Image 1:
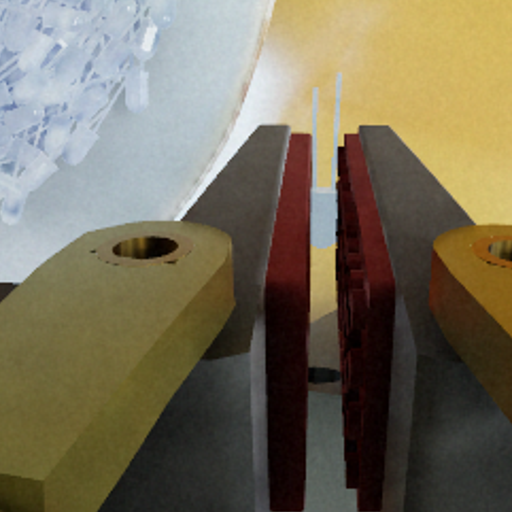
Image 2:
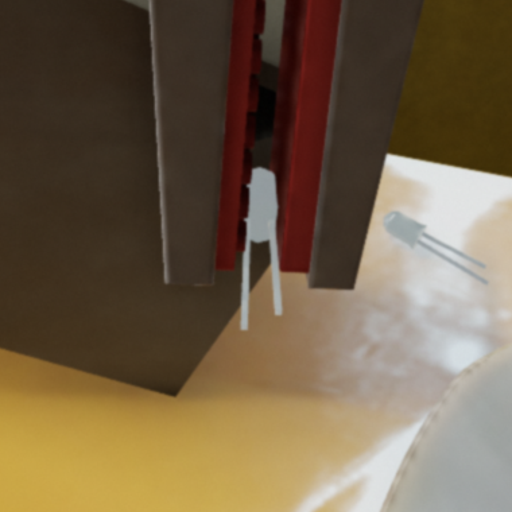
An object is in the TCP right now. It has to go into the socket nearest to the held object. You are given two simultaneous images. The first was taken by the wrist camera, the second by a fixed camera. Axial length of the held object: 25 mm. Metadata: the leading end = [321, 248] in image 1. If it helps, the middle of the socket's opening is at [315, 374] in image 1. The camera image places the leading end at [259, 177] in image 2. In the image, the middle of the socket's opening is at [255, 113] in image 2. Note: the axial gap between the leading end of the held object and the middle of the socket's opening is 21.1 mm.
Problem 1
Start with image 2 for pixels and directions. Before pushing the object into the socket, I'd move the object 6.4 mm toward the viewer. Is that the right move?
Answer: Not yet. That move goes the wrong way. Tilt the object's rear end 6° away from the viewer, pivoting on its leading end. Move the object 6.4 mm away from the viewer. Then push it straight in.
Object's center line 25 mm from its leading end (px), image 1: [328, 74]
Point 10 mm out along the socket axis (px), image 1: [317, 313]
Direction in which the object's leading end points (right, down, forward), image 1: [-0.04, 0.96, 0.28]
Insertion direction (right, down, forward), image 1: [-0.02, 0.98, 0.19]
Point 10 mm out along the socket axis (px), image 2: [256, 160]
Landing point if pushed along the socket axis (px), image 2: [257, 73]
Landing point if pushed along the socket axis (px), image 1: [317, 387]
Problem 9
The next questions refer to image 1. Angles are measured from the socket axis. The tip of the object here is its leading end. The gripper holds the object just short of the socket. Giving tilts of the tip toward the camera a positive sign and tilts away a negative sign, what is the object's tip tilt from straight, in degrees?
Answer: -5°
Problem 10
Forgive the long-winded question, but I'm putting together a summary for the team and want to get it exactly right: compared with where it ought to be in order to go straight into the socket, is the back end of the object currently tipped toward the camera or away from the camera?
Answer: Toward
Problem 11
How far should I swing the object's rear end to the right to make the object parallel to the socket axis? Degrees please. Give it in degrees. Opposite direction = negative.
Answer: -1
